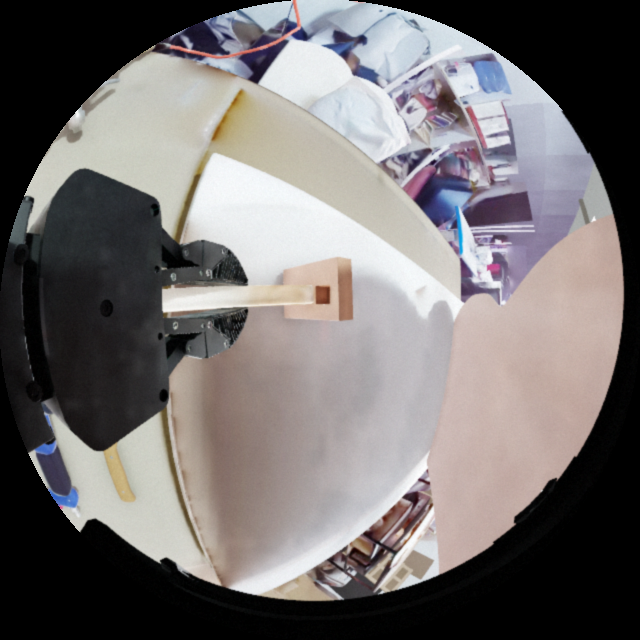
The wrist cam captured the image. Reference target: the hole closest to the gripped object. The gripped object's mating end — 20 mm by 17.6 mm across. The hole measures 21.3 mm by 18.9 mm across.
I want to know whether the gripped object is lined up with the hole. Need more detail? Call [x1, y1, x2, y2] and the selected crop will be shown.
[230, 230, 370, 370]
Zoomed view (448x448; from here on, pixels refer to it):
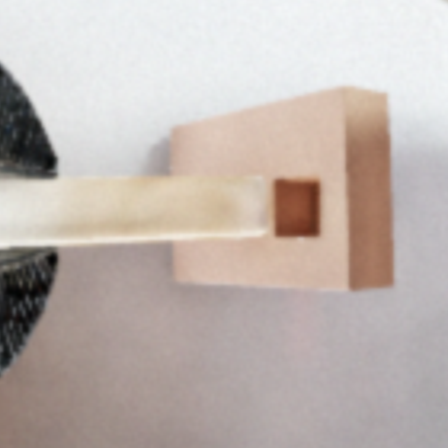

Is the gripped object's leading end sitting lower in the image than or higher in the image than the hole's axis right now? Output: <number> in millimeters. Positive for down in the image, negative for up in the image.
+0.5

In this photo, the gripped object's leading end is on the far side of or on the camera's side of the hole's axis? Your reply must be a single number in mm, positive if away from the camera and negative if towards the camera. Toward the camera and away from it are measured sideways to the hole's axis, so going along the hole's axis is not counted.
+14.8

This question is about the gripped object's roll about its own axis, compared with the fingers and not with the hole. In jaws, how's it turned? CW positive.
-7°

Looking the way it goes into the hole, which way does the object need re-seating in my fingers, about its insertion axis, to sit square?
Clockwise

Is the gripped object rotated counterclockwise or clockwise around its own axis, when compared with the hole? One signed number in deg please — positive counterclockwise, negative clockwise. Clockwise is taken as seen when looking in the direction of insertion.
+4

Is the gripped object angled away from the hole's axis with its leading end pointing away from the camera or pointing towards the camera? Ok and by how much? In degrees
12° towards

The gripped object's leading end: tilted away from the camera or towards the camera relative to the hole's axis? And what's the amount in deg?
12° towards

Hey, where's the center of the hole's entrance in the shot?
[296, 206]

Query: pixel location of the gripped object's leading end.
[253, 208]

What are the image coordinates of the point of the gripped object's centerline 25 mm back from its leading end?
[181, 209]
